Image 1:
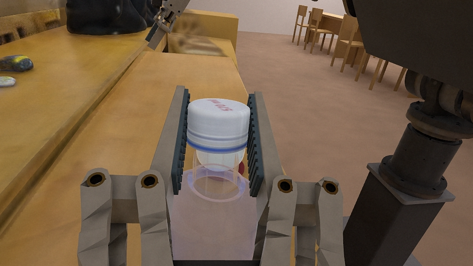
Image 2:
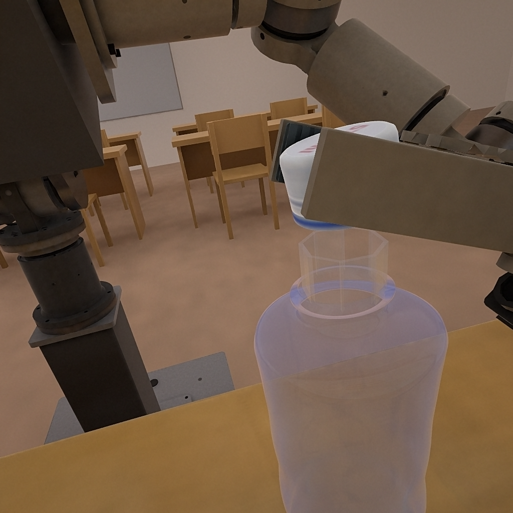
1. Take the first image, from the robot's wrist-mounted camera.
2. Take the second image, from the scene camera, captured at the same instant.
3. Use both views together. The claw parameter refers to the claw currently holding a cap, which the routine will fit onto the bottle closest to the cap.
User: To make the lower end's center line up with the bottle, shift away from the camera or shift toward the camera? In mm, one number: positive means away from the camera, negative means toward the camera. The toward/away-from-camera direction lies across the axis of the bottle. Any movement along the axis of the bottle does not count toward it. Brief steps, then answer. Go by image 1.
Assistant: Image 1: lower end at [217, 141], bottle at [215, 157]
Image 2: lower end at [347, 205], bottle at [342, 242]
Let g be the gap along the axis, d the offset away from image 1's camera, and s the offset to the right in image 1
s ≈ 0.1 mm
In image 1 it looks 8.8 mm out along the axis: 0.82 g + 0.57 d = 8.8
In image 2 it looks 1.9 mm across the axis (right is positive): -0.95 d - 0.32 s = 1.9
Solving: g = 12.1 mm, d = -2.0 mm
=> 2.0
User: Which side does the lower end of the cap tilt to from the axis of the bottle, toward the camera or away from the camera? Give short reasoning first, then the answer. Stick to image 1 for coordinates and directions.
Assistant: Lower end at [217, 141]
20 mm back along its center line: [219, 106]
If it were straight, that would be at [219, 108]
The difference has a component of 2.5 px away from the camera
At about 0.78 px/mm, that's 2.5 / 0.78 = 3.2 mm
Its top leans asin(3.2 / 20) = 9° that way, so its lower end points toward the camera
=> Toward
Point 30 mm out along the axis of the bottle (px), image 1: [218, 110]
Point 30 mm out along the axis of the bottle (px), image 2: [339, 147]
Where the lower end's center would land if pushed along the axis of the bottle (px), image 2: [347, 241]
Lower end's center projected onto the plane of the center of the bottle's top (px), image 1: [216, 159]
